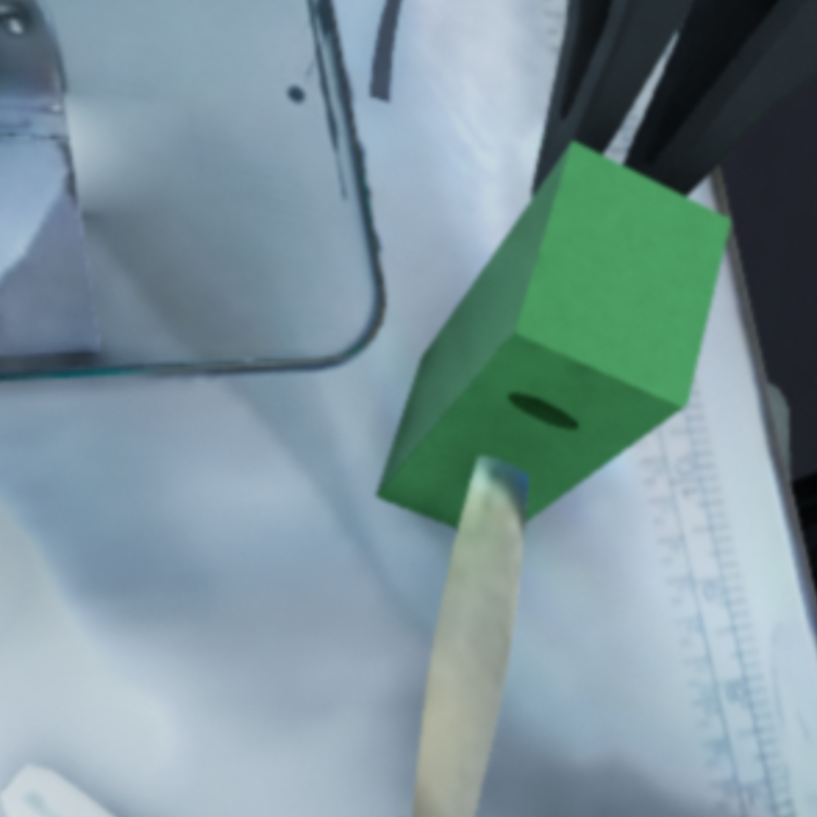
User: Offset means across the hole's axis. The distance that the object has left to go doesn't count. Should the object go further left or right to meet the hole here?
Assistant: right
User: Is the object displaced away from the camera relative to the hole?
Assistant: Yes
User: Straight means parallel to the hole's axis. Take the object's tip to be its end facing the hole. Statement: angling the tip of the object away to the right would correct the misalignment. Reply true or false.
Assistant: true
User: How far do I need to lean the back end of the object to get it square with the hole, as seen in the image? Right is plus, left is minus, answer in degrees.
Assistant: -5°
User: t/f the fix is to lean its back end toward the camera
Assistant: false
